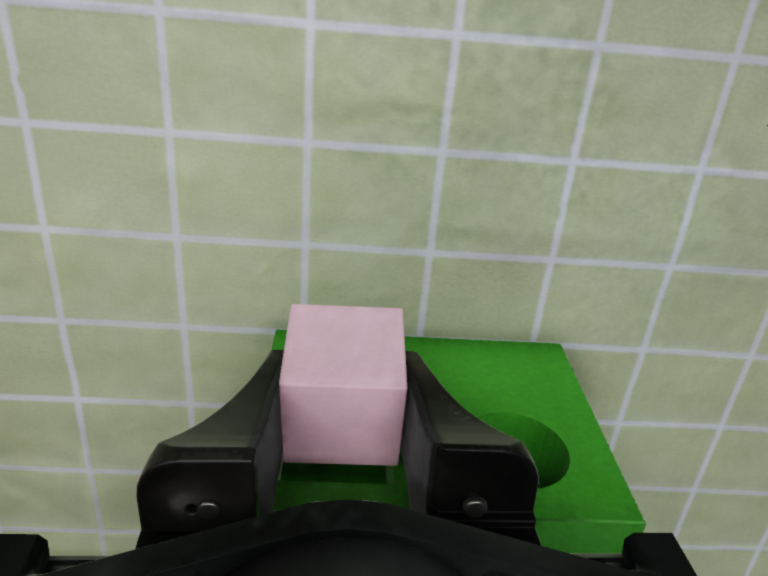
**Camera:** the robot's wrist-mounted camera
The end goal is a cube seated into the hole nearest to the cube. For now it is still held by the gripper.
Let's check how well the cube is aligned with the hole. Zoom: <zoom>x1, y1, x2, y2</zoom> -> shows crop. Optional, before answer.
<zoom>220, 316, 480, 576</zoom>
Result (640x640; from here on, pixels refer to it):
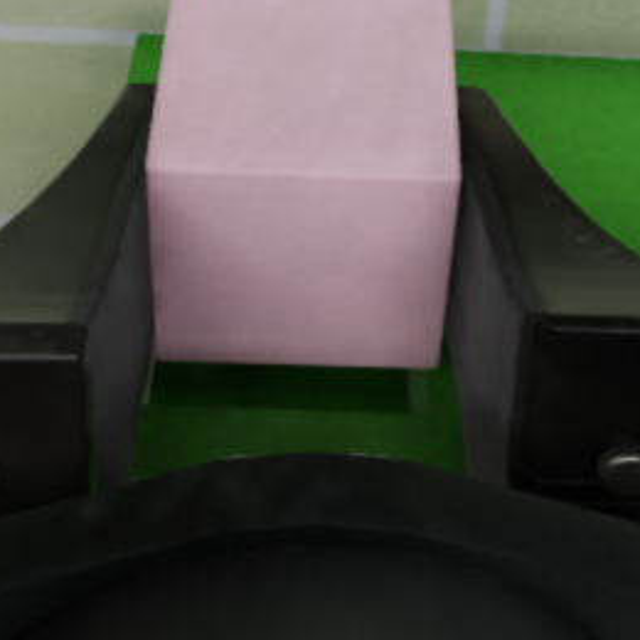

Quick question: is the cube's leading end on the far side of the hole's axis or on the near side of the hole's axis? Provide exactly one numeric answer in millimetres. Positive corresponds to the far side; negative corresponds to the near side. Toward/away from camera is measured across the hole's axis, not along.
4.0

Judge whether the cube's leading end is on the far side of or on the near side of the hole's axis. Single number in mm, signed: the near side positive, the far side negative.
-4.0

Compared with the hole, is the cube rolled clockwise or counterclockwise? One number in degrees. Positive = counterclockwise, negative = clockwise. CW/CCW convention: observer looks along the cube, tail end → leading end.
0

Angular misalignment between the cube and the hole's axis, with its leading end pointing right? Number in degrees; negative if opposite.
1

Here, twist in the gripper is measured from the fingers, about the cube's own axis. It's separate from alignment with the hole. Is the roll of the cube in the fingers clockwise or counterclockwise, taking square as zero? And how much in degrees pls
1° clockwise

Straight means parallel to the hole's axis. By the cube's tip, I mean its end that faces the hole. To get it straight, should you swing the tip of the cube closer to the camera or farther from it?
closer

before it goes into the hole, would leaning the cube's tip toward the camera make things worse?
no
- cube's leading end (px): [302, 258]
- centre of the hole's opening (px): [285, 307]
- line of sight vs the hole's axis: 48°
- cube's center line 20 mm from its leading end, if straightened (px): [310, 135]
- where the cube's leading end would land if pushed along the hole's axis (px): [300, 287]
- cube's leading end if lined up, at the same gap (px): [287, 278]
